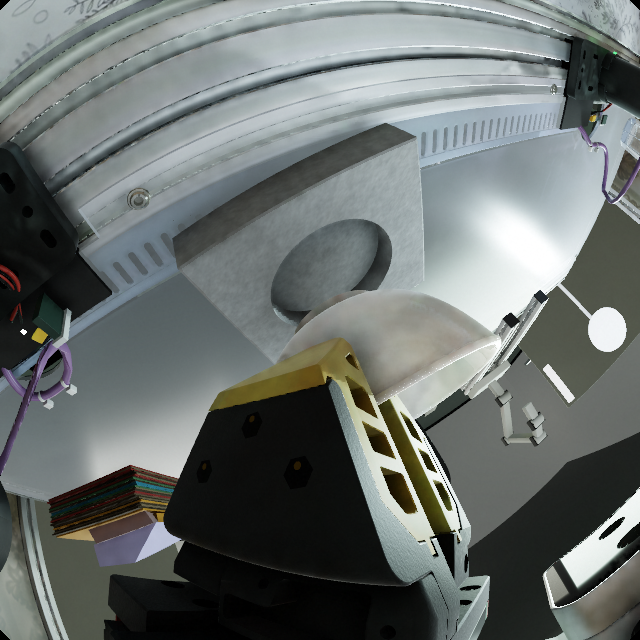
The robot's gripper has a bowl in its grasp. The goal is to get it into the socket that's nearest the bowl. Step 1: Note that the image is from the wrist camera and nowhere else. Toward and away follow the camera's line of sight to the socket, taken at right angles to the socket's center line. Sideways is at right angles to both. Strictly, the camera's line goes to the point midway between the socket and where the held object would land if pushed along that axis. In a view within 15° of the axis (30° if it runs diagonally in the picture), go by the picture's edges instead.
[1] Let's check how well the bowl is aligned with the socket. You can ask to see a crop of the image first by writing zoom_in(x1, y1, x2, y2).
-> zoom_in(130, 180, 440, 490)
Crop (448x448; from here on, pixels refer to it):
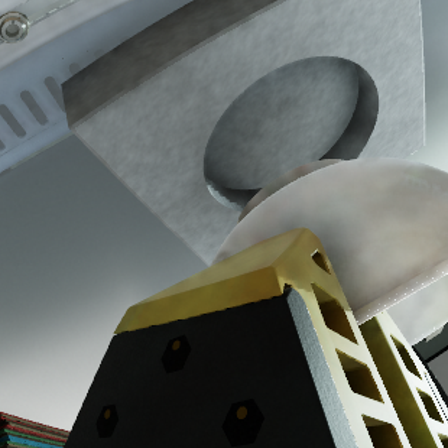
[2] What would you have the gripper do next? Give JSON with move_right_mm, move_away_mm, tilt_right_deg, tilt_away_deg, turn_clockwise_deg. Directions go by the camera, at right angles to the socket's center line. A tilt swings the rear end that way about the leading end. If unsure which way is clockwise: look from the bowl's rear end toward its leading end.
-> {"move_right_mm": 14.0, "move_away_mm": 14.1, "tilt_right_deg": 3, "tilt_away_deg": -4, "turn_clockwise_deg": 0}
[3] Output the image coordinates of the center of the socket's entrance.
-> (297, 143)
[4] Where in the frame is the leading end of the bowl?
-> (299, 206)
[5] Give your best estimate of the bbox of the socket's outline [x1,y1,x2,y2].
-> [203, 56, 378, 212]
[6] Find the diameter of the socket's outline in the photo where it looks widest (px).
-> 198
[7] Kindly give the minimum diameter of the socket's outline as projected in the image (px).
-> 126
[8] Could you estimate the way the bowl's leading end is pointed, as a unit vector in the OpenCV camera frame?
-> [-0.42, -0.76, 0.49]
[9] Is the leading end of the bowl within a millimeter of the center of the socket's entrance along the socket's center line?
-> No
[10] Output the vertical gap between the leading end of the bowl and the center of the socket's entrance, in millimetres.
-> 35.5
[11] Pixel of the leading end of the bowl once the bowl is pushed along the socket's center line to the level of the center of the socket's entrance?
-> (257, 145)
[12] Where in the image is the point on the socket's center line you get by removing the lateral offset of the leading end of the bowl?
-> (340, 200)
